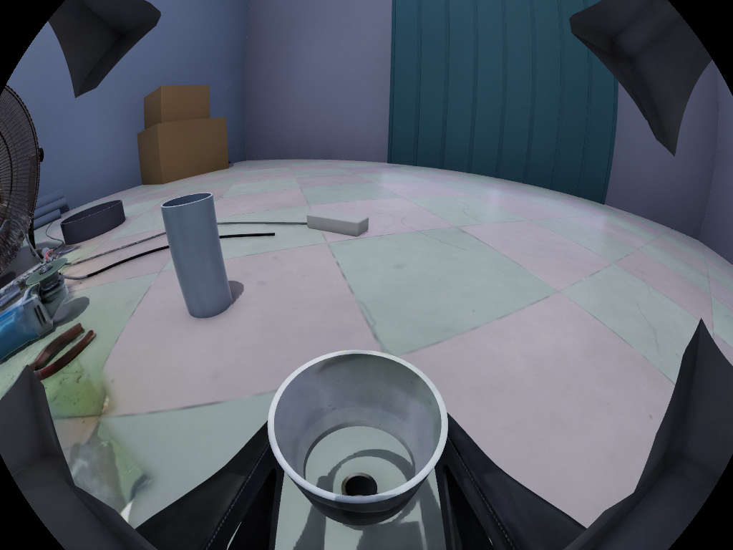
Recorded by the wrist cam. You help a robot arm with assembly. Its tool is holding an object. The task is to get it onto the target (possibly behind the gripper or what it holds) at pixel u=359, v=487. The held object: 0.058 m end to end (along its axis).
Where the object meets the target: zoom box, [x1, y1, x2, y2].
[290, 380, 460, 550]
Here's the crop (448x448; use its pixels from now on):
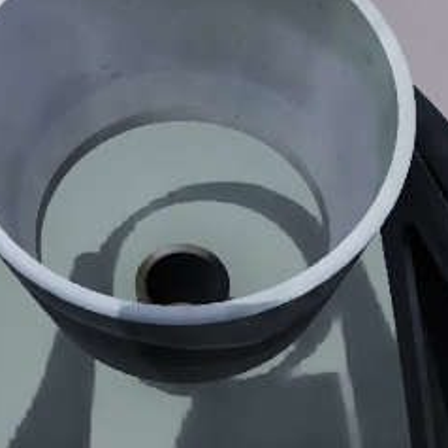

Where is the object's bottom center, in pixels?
(182, 240)

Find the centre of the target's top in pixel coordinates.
(182, 283)

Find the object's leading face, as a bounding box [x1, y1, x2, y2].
[30, 113, 336, 383]

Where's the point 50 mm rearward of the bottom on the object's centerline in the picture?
(178, 123)

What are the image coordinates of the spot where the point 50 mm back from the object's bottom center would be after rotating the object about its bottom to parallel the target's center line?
(185, 93)

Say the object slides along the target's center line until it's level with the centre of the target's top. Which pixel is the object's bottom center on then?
(182, 270)

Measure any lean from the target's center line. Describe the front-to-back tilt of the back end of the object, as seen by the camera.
Leaning toward the camera

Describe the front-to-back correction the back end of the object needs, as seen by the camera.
Leaning away from the camera

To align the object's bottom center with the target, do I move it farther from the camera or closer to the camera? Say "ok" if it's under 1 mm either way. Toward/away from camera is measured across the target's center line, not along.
Closer

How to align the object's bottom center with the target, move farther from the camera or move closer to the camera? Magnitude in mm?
Closer, 2.9 mm

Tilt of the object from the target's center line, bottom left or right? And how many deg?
Right, 1°

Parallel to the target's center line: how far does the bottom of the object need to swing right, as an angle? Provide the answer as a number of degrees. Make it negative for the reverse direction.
-1
